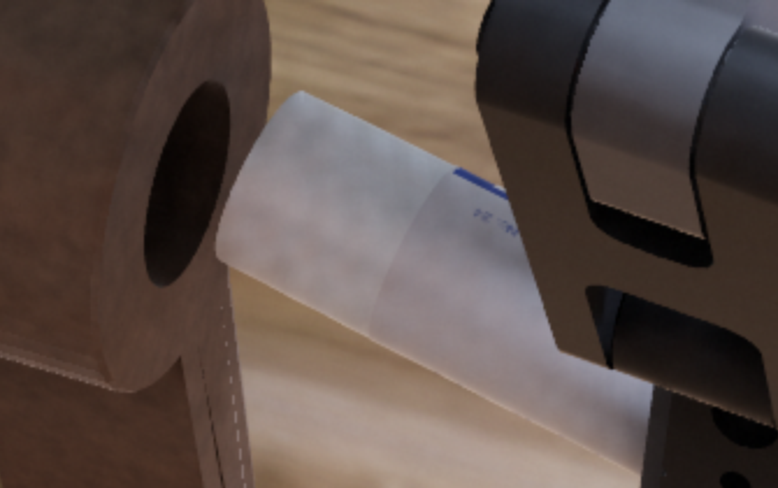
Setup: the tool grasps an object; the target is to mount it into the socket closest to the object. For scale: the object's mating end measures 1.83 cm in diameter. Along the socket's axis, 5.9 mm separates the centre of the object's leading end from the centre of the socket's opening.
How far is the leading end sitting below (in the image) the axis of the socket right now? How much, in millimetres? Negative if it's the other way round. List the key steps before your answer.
Leading end at [260, 174], socket at [187, 183]
Gap along the axis ≈ 5.9 mm
Pushed straight in, it lands at [203, 158]
Its miss has a component of 28.3 px toward the top of the picture
Scale that way ≈ 10.45 px/mm
Offset = 28.3 / 10.45 = 2.7 mm
Answer: -2.7
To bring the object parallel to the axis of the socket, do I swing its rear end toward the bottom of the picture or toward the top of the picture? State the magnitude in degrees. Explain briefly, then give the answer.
Leading end at [260, 174]
20 mm back along its center line: [444, 268]
If it were straight, that would be at [455, 230]
The difference has a component of 39.4 px toward the bottom of the picture
At about 10.51 px/mm, that's 39.4 / 10.51 = 3.7 mm
Its rear end leans asin(3.7 / 20) = 11° that way, so its leading end points toward the top of the picture
Answer: up, 11°
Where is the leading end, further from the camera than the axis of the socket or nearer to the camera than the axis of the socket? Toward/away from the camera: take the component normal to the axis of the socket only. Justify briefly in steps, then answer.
Leading end at [260, 174], socket at [187, 183]
Gap along the axis ≈ 5.9 mm
Pushed straight in, it lands at [203, 158]
Its miss has a component of 8.2 px further from the camera
Scale that way ≈ 3.25 px/mm
Offset = 8.2 / 3.25 = 2.5 mm
Answer: further
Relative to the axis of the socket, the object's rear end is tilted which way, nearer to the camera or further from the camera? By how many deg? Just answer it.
further, 5°
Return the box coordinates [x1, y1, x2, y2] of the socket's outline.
[144, 79, 230, 287]
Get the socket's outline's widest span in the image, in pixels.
214 px
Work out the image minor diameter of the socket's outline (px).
67 px
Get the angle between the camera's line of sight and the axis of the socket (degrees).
72°
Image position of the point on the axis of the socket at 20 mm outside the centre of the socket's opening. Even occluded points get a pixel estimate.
[383, 239]
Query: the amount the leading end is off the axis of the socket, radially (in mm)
3.7 mm
